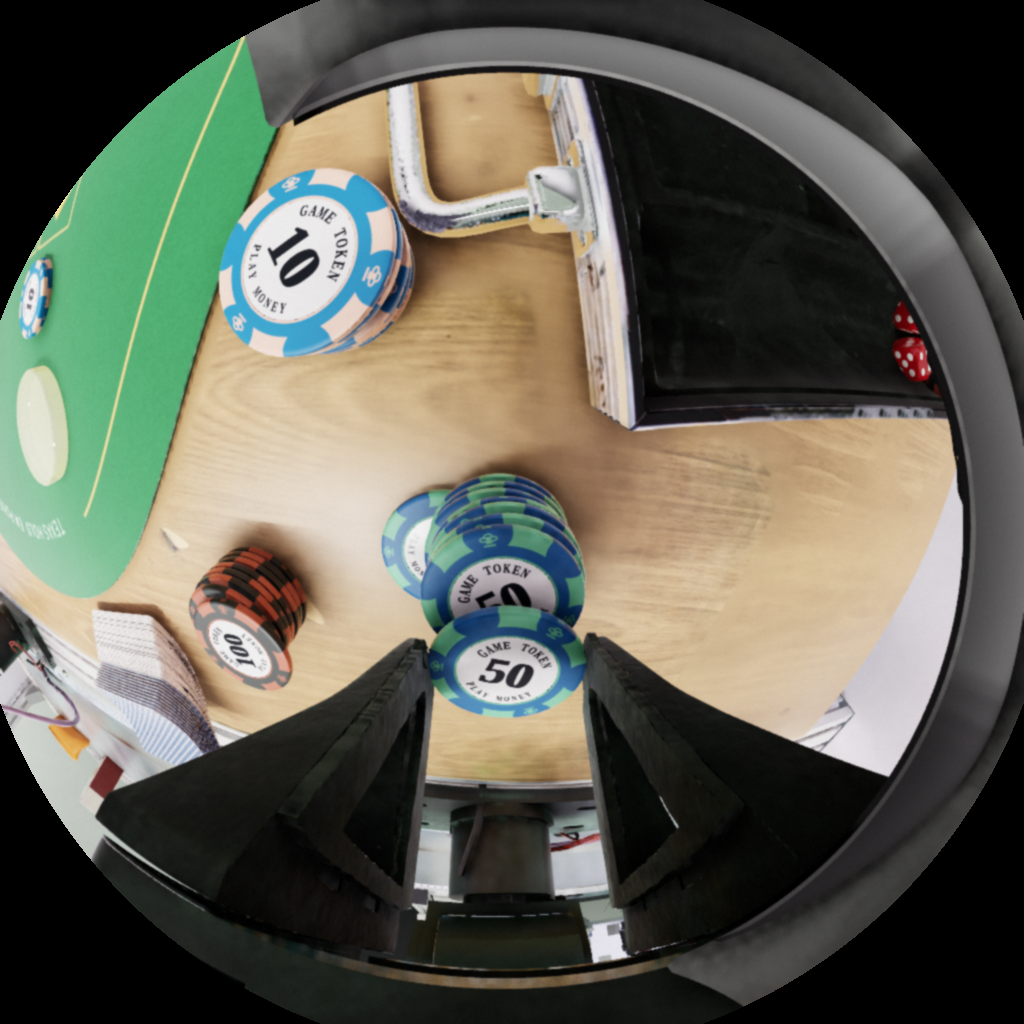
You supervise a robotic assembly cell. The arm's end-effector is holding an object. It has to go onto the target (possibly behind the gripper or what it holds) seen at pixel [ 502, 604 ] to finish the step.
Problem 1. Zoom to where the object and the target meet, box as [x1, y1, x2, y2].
[300, 470, 610, 780]
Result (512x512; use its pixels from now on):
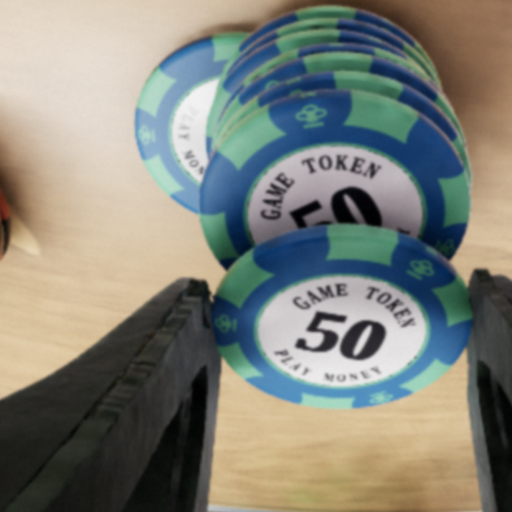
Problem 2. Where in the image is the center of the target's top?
[335, 222]
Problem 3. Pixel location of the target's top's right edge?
[472, 216]
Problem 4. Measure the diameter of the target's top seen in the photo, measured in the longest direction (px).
276 px
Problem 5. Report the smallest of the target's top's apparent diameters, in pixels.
216 px
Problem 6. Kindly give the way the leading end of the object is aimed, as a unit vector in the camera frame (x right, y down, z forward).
[-0.03, -0.40, 0.92]
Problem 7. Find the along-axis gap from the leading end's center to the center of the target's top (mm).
4 mm
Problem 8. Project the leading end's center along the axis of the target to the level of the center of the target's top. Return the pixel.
[341, 302]
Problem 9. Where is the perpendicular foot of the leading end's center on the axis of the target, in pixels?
[335, 241]
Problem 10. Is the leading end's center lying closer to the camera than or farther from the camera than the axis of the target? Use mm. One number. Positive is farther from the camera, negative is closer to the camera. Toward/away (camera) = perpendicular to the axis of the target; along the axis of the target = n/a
17
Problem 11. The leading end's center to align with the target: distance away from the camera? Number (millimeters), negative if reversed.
-17
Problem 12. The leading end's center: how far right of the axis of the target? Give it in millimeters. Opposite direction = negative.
0
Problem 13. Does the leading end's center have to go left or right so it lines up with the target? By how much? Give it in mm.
0 mm
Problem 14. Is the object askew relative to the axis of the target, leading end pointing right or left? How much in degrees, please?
Right, 1°
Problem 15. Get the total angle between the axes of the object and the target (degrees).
1°
